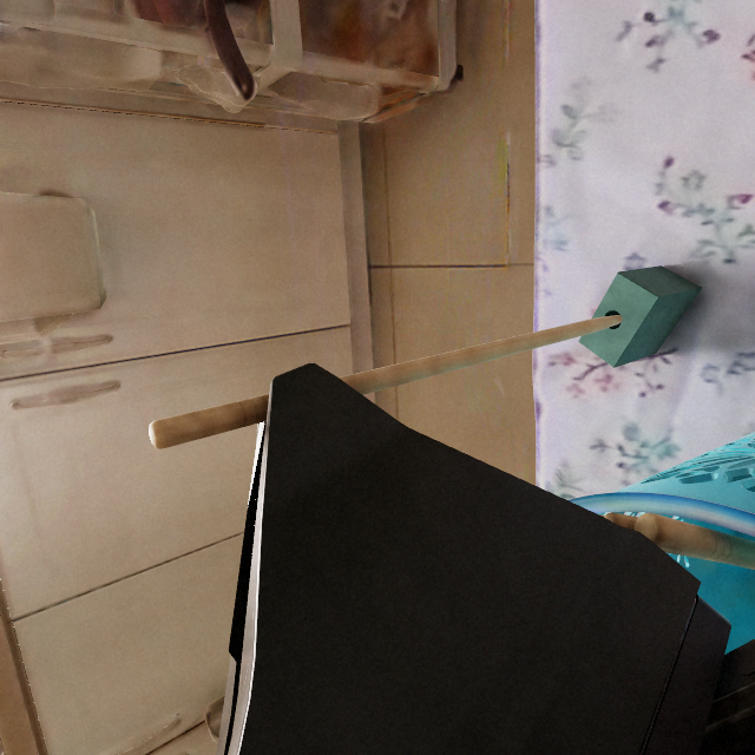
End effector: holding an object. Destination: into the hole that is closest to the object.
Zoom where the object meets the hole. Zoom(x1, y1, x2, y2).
zoom(560, 250, 680, 370)
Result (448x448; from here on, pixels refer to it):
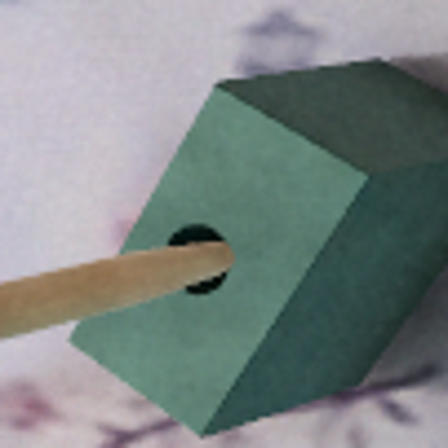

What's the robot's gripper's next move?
Swing the object's tail end 4 degrees farther from the camera, pivoting on its leading end. Shift the object 6.3 mm farther from the camera. Then push it straight in.
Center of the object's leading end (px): (221, 256)
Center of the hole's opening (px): (196, 259)
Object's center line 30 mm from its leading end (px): (86, 290)
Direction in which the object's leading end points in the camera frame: [0.75, -0.19, 0.63]
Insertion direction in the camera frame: [0.80, -0.19, 0.57]

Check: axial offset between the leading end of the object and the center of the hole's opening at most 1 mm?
No
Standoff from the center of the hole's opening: 5.8 mm
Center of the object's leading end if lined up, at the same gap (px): (169, 266)
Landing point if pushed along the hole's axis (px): (248, 250)
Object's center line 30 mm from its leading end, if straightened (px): (66, 294)
